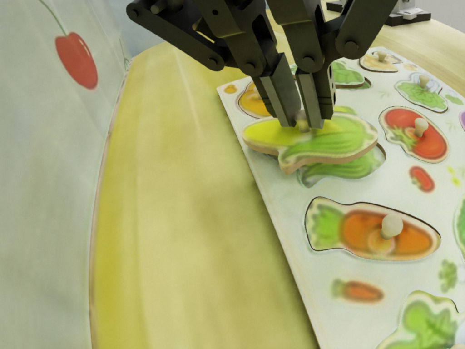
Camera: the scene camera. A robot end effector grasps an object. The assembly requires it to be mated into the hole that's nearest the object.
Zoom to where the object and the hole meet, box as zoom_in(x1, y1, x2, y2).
zoom_in(150, 0, 410, 260)
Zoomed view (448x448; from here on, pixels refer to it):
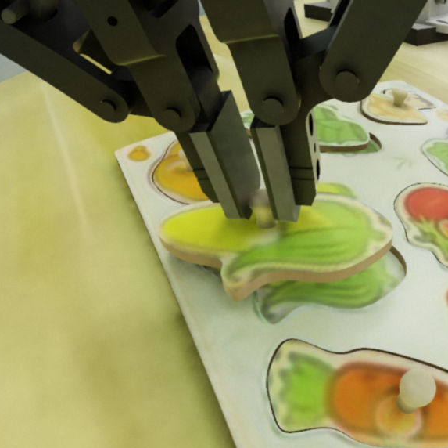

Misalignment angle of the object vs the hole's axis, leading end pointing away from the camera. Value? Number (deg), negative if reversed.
-5

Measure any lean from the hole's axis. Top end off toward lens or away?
away

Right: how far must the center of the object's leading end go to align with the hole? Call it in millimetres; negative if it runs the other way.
10

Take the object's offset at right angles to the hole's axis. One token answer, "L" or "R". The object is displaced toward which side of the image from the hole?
L

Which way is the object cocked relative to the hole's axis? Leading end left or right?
right

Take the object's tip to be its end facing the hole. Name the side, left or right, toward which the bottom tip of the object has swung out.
right

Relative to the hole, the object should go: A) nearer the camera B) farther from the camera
B
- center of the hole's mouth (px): (300, 257)
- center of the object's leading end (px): (272, 237)
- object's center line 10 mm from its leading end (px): (269, 212)
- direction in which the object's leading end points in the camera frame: [0.29, 0.70, 0.65]
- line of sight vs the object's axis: 54°
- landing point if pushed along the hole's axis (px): (272, 265)
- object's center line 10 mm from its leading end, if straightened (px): (271, 213)
